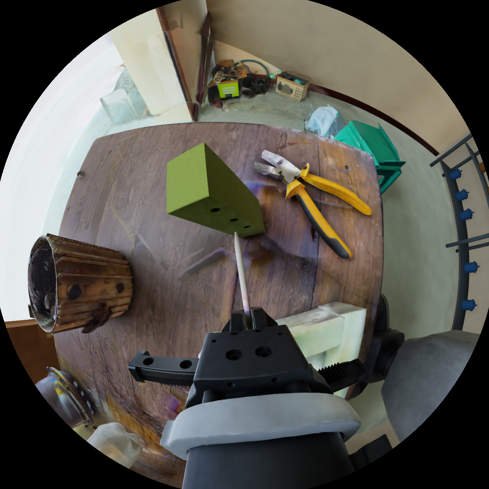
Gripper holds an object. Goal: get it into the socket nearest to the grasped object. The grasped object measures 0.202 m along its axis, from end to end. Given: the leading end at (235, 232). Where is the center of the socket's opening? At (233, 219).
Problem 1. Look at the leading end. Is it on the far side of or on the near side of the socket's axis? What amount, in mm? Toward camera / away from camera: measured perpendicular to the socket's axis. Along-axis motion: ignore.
Hard to tell from this view: somewhere between 8.0 mm to the near side and 4.0 mm to the far side. A closer look or another angle would help.

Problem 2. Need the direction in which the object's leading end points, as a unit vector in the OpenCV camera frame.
[-0.16, -0.96, 0.24]

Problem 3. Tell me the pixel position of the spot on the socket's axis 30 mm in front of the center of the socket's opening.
(239, 252)

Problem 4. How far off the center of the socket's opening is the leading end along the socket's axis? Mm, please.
11.9 mm

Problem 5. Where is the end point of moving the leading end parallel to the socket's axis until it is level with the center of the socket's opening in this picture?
(233, 219)

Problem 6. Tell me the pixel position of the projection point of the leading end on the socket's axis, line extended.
(236, 232)
